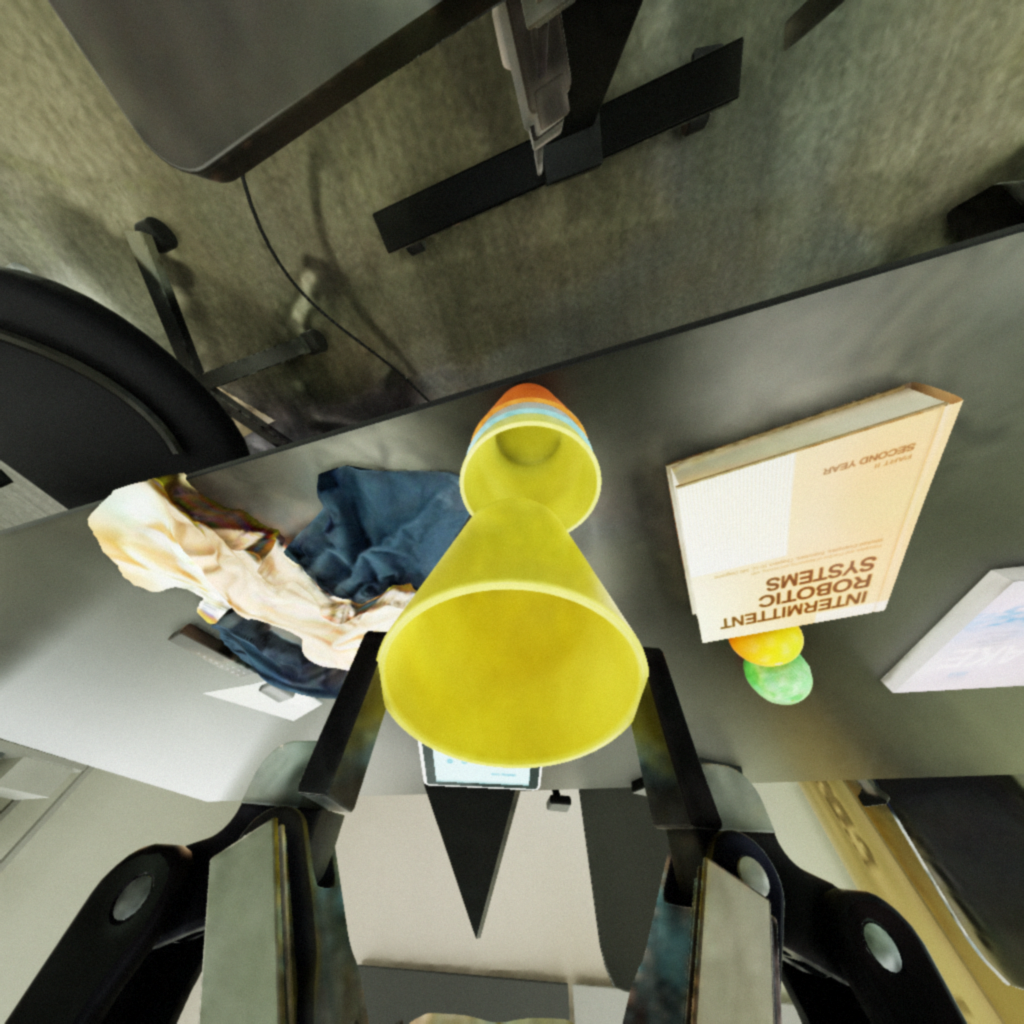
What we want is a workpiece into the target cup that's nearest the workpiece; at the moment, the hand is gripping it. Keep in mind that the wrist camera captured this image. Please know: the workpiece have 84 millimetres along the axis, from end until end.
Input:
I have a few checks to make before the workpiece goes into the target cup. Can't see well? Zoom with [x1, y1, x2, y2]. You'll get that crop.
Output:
[310, 300, 850, 840]
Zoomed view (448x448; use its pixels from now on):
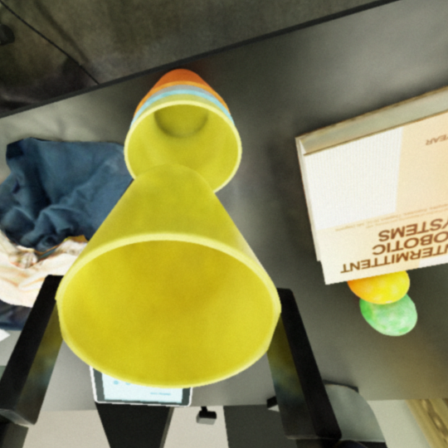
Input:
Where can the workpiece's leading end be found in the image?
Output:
(169, 202)
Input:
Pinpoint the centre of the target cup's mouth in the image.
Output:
(182, 157)
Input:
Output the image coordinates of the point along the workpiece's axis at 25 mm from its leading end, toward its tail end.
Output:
(169, 225)
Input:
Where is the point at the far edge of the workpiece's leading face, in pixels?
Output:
(169, 237)
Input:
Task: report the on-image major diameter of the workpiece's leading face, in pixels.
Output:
85
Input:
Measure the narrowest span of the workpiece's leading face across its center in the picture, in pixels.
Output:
74
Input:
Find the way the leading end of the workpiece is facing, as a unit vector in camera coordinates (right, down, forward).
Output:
[0.02, -0.41, 0.91]
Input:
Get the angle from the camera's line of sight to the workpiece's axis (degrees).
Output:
30.5
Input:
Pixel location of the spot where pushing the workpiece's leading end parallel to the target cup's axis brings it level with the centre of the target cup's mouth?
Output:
(170, 181)
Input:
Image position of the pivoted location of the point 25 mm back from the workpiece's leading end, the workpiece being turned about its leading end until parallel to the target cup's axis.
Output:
(168, 232)
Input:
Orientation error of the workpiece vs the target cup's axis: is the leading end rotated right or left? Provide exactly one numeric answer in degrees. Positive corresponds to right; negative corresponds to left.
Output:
-0.6
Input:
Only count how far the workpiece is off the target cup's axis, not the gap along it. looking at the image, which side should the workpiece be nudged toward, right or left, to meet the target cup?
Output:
right
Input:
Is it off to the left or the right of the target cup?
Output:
left
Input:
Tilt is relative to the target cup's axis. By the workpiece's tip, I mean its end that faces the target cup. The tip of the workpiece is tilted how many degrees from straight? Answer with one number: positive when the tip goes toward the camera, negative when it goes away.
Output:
-11.7°
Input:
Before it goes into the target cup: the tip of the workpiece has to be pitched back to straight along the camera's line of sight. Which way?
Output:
Toward the lens
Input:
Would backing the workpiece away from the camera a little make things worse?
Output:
Yes
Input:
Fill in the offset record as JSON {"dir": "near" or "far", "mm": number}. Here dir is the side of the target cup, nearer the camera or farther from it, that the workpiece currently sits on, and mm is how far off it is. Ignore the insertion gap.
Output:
{"dir": "far", "mm": 20}
